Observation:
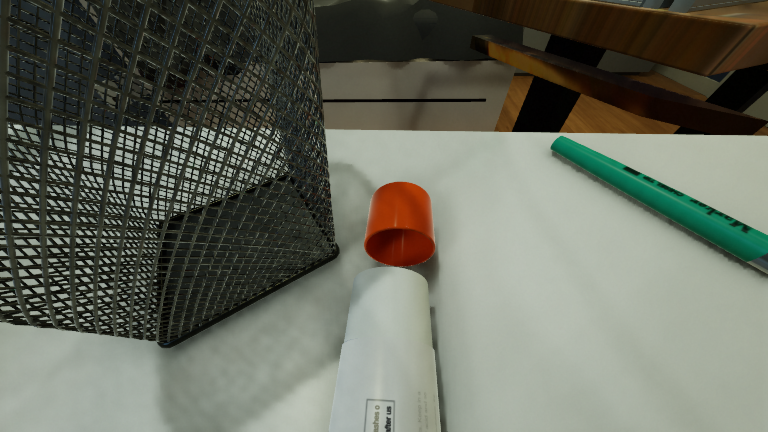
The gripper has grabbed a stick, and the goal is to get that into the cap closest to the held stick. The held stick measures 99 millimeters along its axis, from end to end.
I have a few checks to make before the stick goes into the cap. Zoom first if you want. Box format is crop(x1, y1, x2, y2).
crop(250, 132, 550, 432)
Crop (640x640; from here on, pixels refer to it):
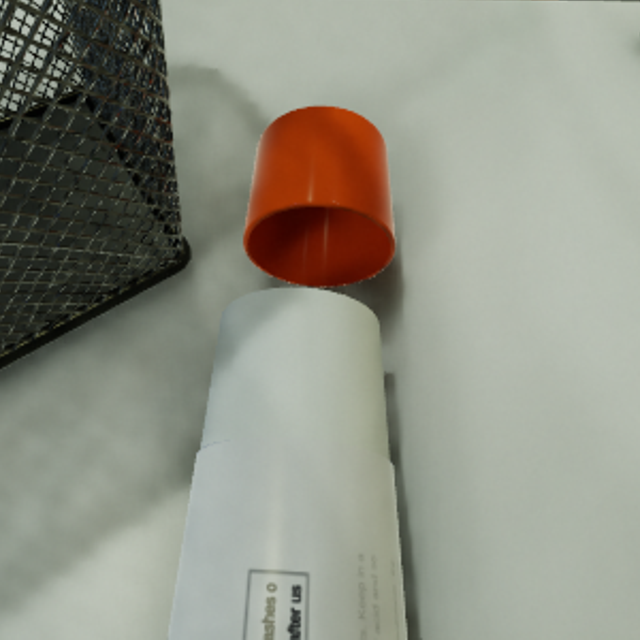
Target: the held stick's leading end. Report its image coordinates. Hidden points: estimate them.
x=299, y=327
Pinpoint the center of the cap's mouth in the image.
x=318, y=250
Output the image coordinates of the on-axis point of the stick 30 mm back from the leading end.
x=289, y=569
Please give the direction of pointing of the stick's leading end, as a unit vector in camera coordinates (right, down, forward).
[0.06, -0.74, 0.67]
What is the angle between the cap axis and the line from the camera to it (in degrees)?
57°
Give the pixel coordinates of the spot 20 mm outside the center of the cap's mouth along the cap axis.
x=314, y=360
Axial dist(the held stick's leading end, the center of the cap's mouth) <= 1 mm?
No
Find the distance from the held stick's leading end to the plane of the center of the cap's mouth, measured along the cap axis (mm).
15.6 mm
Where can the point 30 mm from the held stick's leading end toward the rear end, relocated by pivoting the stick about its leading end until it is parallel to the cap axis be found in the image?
x=285, y=570
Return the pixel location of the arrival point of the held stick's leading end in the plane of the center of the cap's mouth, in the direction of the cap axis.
x=304, y=244
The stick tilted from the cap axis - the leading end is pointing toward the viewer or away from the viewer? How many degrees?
Away, 1°
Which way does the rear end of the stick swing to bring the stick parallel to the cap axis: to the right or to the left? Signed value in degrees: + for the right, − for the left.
-1
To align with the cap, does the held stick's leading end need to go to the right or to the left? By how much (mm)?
Right, 2.6 mm
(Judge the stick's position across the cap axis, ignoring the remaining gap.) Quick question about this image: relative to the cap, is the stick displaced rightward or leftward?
It's displaced leftward.
